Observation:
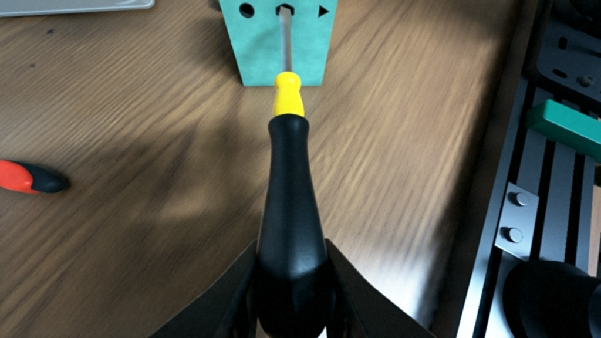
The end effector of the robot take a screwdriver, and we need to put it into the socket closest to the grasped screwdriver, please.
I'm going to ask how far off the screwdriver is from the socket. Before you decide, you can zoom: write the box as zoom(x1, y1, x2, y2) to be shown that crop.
zoom(230, 0, 330, 100)
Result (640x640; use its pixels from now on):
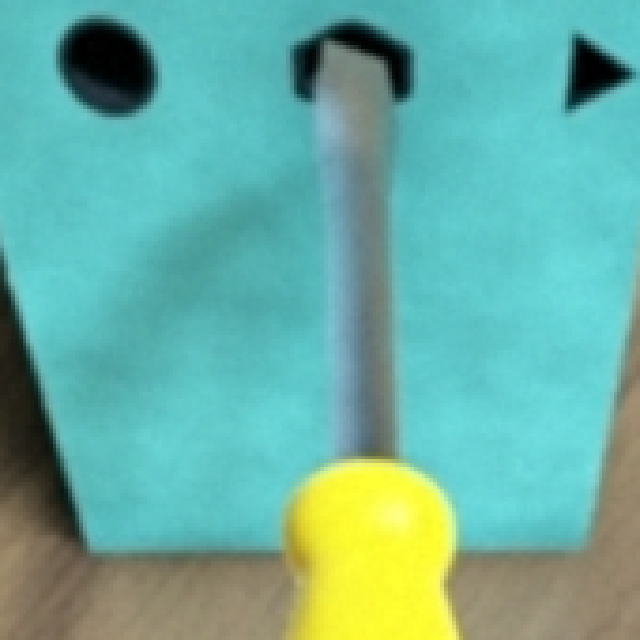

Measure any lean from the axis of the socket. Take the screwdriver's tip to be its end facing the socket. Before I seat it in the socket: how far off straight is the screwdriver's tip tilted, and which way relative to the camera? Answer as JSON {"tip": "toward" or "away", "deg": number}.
{"tip": "toward", "deg": 1.9}

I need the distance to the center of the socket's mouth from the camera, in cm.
15.3 cm

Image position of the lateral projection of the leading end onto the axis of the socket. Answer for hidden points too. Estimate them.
(354,139)

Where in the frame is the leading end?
(353,54)

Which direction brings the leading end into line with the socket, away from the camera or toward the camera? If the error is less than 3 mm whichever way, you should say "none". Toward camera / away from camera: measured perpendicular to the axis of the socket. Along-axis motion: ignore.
away

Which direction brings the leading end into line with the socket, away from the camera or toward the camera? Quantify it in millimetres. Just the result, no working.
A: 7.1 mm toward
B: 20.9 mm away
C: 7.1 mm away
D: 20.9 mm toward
C

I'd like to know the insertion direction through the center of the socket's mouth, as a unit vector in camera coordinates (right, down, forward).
[-0.04, -0.94, 0.33]

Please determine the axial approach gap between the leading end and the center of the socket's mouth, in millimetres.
8.4 mm

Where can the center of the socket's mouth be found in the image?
(352,71)

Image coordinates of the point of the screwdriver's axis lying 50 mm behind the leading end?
(366,565)

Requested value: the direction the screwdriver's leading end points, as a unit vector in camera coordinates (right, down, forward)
[-0.04, -0.95, 0.30]

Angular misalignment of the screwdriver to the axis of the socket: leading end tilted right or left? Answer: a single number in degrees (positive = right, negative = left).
0.2

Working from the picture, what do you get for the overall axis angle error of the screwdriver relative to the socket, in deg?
1.9 degrees
